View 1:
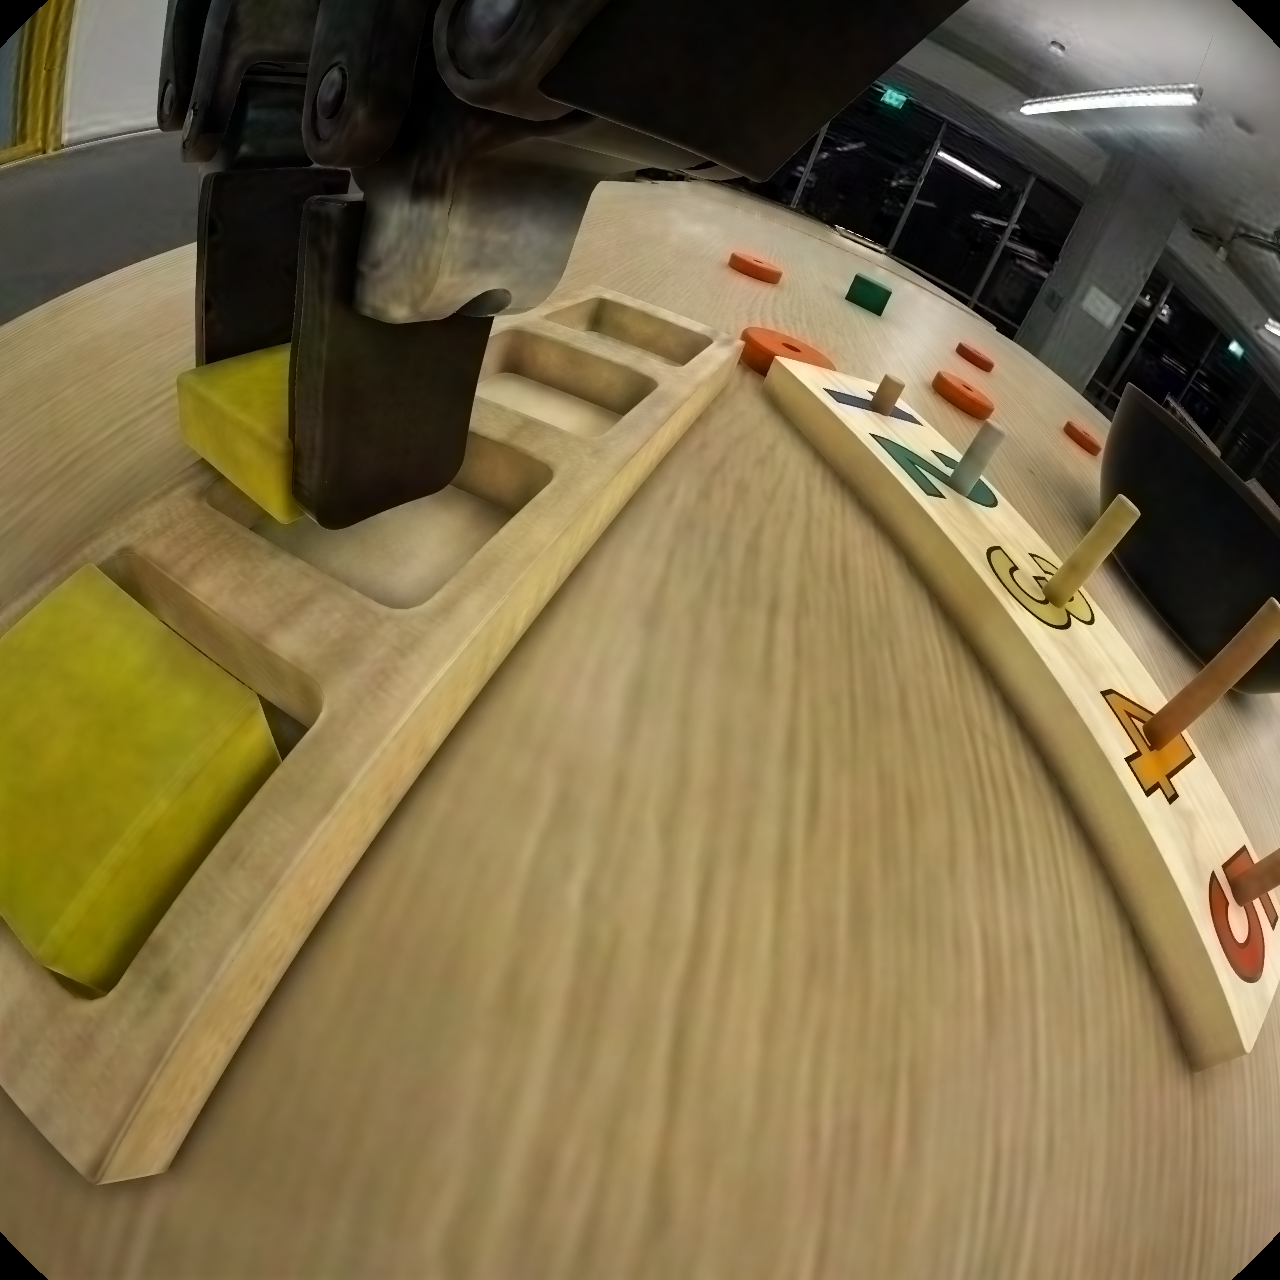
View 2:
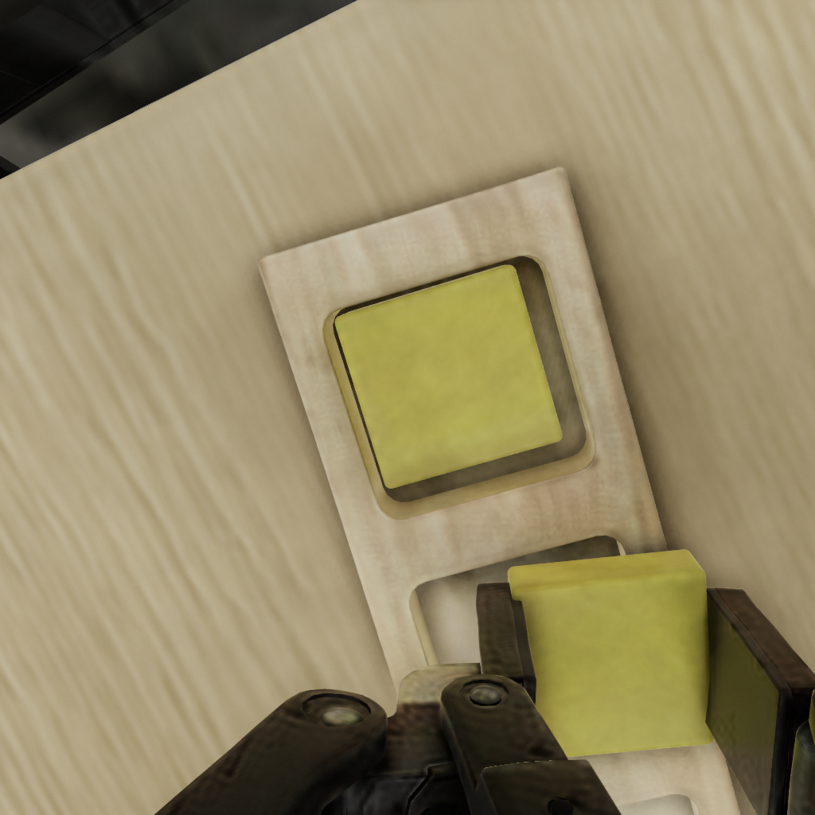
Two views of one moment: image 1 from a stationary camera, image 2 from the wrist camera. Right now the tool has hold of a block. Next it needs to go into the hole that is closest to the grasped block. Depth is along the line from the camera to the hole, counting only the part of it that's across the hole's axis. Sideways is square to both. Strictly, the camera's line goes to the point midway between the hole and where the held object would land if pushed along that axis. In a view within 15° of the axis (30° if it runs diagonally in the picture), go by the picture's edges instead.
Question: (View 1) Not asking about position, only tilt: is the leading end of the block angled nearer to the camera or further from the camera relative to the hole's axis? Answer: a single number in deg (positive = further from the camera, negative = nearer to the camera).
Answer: -4
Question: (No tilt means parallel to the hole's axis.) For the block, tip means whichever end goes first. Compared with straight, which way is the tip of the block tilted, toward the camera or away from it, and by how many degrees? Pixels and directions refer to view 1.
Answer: Toward the camera, 4°
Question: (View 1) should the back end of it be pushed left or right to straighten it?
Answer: left
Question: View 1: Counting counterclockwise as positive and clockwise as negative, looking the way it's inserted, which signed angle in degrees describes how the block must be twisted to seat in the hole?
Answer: 10°
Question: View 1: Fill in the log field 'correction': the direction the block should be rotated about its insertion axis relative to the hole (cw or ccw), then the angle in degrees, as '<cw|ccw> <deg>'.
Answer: ccw 10
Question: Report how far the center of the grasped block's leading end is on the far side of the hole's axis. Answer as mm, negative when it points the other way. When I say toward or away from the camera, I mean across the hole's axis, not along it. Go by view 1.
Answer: +7
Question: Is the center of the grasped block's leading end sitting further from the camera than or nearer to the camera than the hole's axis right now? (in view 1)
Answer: further
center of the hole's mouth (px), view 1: [381, 476]
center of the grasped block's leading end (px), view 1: [316, 442]
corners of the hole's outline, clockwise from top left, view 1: [191, 494], [369, 391], [564, 470], [409, 619]
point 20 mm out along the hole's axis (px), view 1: [388, 343]
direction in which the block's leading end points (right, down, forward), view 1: [-0.29, 0.71, 0.65]
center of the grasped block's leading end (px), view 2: [603, 639]
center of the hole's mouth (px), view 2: [540, 659]
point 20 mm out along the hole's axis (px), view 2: [550, 711]
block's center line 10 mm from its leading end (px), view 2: [614, 667]
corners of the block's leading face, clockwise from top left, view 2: [506, 564], [689, 546], [698, 712], [522, 728]
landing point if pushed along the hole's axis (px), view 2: [602, 635]
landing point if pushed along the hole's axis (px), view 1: [317, 454]
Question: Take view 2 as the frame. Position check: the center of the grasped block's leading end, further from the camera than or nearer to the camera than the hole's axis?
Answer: nearer
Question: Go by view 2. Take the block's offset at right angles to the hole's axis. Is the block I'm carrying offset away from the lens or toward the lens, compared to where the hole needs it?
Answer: It's offset toward the lens.
